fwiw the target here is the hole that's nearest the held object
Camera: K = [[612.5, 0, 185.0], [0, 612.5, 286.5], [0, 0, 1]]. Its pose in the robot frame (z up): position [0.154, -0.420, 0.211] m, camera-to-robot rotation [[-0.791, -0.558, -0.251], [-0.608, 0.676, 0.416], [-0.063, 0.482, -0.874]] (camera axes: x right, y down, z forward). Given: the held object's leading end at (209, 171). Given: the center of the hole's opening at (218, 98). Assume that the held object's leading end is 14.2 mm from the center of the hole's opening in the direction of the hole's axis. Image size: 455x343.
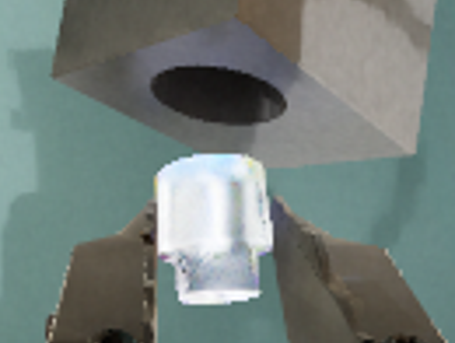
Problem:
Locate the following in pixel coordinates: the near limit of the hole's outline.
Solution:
(223, 67)
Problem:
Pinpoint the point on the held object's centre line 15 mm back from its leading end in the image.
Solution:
(214, 242)
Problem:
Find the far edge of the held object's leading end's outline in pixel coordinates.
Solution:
(206, 189)
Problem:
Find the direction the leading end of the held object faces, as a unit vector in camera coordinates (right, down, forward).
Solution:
[-0.07, -0.98, 0.19]
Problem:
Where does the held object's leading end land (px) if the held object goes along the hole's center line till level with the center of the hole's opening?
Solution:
(220, 104)
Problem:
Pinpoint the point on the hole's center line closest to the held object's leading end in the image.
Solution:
(206, 166)
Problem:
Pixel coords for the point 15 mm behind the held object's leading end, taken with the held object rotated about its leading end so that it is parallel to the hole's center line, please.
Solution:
(197, 242)
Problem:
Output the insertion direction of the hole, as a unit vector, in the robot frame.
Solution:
[0.40, -0.73, -0.56]
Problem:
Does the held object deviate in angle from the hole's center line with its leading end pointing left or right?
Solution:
Left
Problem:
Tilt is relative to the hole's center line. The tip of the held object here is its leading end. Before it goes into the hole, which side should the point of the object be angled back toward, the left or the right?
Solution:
It should be angled back toward the right.
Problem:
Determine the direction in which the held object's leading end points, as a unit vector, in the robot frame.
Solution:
[0.55, -0.54, -0.63]
